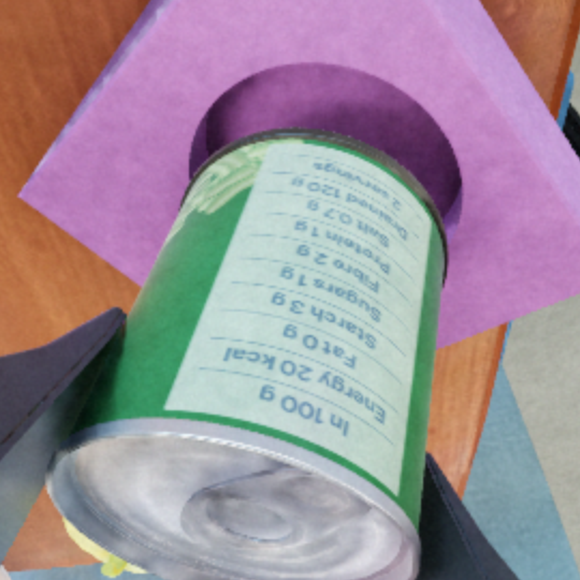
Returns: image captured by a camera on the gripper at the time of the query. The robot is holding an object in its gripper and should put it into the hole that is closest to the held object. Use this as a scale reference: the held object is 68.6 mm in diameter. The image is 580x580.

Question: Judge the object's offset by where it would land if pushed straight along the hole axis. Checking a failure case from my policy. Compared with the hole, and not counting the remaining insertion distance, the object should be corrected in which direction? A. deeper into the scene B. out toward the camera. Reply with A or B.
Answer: B
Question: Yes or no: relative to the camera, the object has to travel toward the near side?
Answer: Yes
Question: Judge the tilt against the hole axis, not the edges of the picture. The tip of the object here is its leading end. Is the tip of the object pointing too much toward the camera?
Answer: No
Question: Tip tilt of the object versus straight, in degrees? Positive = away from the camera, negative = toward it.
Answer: +2°
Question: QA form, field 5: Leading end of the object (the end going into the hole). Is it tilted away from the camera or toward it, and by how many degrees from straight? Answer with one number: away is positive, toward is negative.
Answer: 2°
